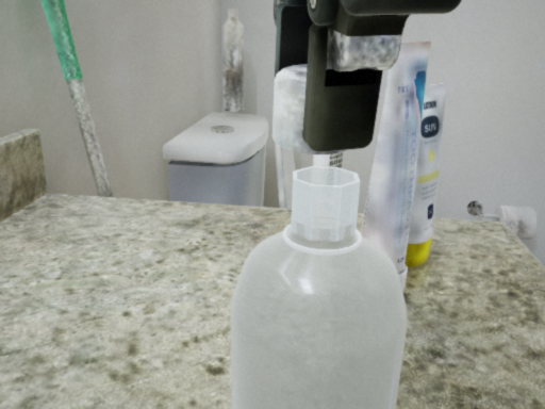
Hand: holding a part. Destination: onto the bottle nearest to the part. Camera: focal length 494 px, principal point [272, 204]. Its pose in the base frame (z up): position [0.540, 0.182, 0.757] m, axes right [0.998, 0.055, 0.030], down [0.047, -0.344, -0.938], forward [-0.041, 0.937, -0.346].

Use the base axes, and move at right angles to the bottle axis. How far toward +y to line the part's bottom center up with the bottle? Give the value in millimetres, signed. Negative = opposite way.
-12

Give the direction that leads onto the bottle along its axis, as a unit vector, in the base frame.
[0.00, 0.00, -1.00]

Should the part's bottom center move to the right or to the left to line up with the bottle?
Right

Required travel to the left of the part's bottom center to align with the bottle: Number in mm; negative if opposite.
-5

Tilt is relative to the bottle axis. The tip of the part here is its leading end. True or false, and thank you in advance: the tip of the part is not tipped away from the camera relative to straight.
False

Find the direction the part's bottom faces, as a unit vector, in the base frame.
[-0.02, 0.17, -0.98]

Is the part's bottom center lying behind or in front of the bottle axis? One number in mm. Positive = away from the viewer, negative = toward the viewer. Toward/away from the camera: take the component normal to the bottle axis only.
11

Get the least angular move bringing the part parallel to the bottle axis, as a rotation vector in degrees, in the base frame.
[-10, -1, 0]

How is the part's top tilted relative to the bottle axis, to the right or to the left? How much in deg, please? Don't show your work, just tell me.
Right, 1°
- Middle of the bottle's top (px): [325, 175]
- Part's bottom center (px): [313, 137]
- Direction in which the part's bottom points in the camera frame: [-0.04, 0.86, 0.50]

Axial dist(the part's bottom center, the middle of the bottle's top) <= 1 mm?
No
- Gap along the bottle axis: 10 mm
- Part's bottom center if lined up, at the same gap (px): [327, 145]
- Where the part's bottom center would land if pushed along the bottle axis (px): [311, 165]
